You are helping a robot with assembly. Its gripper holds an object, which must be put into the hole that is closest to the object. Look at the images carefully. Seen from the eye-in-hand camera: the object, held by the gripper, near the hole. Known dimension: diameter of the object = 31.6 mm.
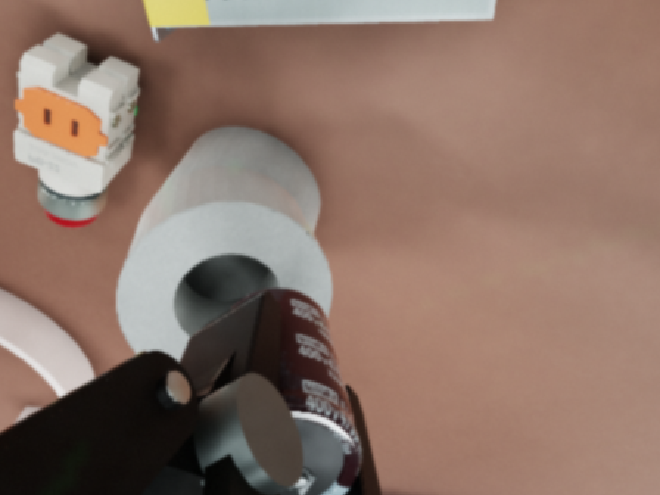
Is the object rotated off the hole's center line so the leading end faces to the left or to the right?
right
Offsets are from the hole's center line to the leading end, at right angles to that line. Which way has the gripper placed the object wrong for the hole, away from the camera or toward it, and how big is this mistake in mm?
Away from the camera, 3.0 mm.
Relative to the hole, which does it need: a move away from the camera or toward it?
toward
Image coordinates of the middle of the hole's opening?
(229, 302)
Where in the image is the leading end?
(275, 334)
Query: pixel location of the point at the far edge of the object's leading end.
(280, 377)
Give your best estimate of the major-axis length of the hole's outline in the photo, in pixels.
109 px
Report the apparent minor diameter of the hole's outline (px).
93 px
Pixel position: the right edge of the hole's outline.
(282, 293)
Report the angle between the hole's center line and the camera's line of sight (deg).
30°
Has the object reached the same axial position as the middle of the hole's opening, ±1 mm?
no
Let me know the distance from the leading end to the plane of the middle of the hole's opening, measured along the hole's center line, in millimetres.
16.9 mm
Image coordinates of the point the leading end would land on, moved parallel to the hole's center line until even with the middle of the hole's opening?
(268, 304)
